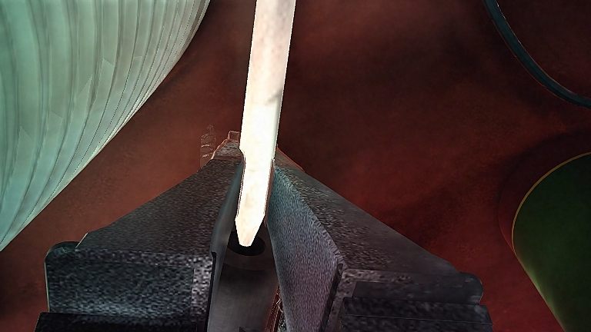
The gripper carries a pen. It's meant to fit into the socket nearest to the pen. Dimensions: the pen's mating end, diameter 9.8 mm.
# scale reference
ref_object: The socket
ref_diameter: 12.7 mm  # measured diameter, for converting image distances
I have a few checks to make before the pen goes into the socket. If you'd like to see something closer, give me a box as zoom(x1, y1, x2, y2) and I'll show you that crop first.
zoom(150, 170, 300, 320)
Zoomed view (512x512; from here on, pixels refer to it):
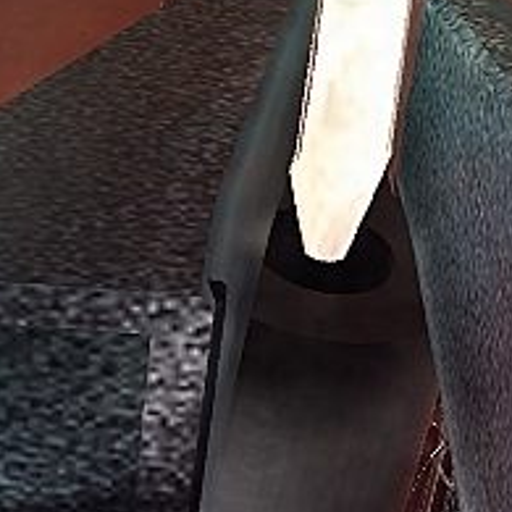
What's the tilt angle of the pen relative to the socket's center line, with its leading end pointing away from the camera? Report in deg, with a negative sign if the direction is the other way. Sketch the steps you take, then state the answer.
Leading end at [325, 251]
10 mm back along its center line: [338, 144]
If it were straight, that would be at [350, 153]
The difference has a component of 7.1 px away from the camera
At about 6.27 px/mm, that's 7.1 / 6.27 = 1.1 mm
Its rear end leans asin(1.1 / 10) = 6° that way, so its leading end points towards the camera
Final answer: -6
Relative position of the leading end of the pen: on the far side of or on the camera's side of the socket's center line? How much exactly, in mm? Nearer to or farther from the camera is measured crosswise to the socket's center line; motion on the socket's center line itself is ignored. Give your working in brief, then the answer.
Leading end at [325, 251], socket at [324, 249]
Gap along the axis ≈ 3.3 mm
Pushed straight in, it lands at [317, 282]
Its miss has a component of 33.7 px towards the camera
Scale that way ≈ 6.57 px/mm
Offset = 33.7 / 6.57 = 5.1 mm
Final answer: 5.1 mm to the camera's side
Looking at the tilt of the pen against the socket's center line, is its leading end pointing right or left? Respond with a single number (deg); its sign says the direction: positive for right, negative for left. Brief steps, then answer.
Leading end at [325, 251]
10 mm back along its center line: [338, 144]
If it were straight, that would be at [350, 153]
The difference has a component of 13.5 px left
At about 12.04 px/mm, that's 13.5 / 12.04 = 1.1 mm
Its rear end leans asin(1.1 / 10) = 6° that way, so its leading end points right
Final answer: 6
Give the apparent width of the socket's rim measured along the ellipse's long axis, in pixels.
145
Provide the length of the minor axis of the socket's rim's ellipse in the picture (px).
81
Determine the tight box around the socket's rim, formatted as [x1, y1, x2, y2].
[252, 207, 395, 294]
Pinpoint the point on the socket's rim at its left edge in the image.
[253, 232]
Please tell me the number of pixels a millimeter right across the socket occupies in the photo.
11.4
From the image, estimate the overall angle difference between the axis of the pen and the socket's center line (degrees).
9
